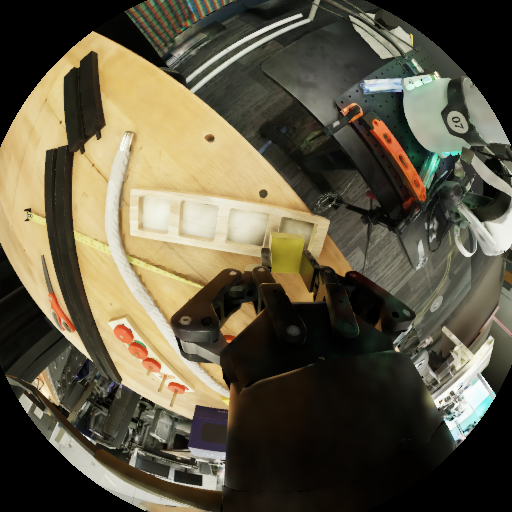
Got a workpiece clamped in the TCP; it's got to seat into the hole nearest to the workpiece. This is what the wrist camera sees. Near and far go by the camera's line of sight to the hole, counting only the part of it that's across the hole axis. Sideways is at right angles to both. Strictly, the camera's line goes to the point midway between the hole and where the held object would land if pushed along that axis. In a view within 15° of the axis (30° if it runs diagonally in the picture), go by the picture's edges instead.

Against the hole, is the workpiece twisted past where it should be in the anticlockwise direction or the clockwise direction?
anticlockwise
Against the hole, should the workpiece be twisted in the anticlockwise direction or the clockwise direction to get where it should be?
clockwise
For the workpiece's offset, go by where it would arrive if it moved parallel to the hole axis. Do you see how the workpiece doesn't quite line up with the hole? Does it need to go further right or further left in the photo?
It needs to go further right.
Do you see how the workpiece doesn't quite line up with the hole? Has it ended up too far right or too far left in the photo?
It's ended up too far left.
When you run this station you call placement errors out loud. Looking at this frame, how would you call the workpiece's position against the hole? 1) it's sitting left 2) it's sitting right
1
